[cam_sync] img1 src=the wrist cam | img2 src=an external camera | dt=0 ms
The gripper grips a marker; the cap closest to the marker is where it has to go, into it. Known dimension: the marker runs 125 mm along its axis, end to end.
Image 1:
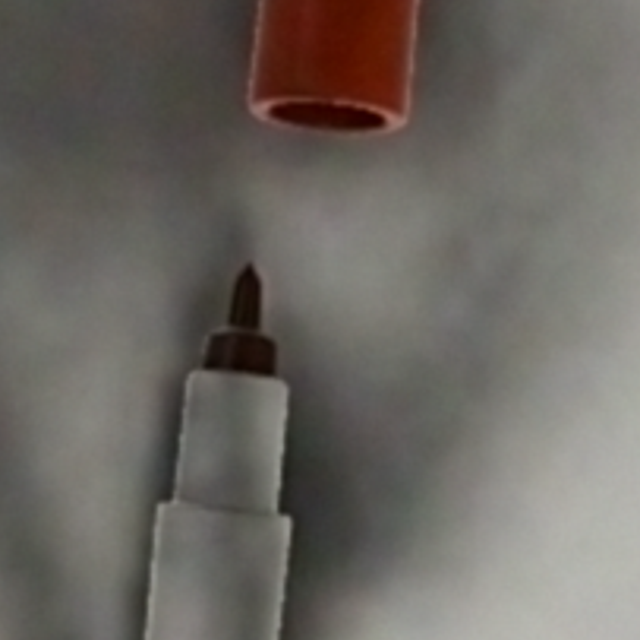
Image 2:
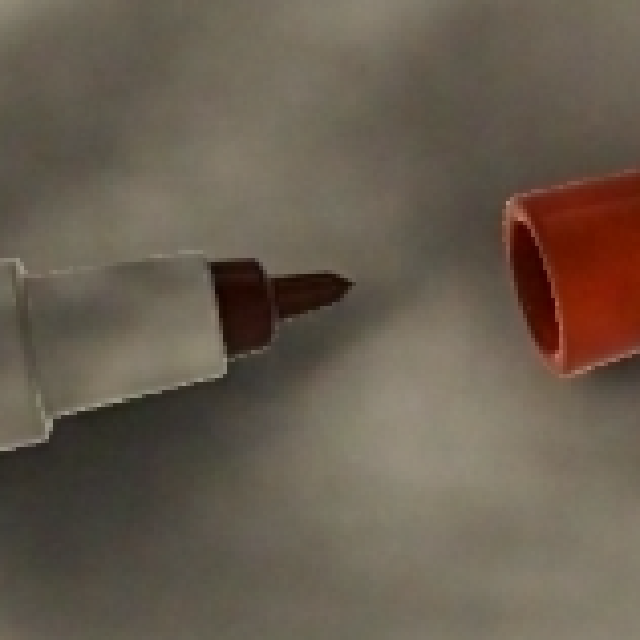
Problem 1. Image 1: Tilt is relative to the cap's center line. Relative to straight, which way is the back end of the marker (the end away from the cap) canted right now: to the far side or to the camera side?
Camera side
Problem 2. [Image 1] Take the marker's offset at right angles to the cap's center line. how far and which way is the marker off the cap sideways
6.5 mm left
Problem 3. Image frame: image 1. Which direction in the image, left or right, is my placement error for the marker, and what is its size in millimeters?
Left, 6.5 mm
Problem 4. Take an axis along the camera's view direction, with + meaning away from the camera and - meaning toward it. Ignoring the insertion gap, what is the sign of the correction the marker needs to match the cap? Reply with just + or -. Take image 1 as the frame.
-
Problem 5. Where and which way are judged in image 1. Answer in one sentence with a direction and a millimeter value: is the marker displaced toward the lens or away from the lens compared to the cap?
It is displaced 1.5 mm away from the lens.
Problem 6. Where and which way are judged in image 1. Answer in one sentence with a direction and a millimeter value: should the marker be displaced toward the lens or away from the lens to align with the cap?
It should be displaced 1.5 mm toward the lens.
